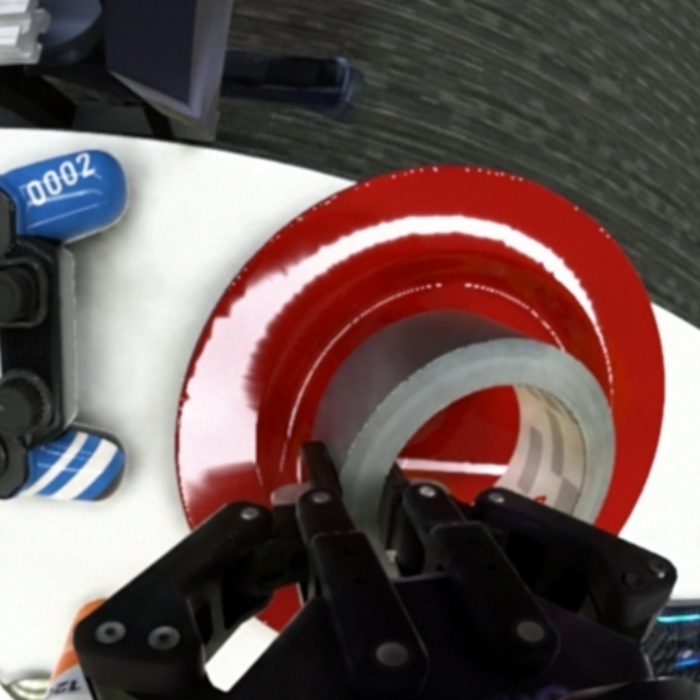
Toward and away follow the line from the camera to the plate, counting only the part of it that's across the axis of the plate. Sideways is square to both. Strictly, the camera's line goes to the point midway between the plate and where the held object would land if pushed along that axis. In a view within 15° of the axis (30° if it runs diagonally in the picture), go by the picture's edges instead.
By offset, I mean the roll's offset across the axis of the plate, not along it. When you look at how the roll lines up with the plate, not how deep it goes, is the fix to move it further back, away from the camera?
Yes
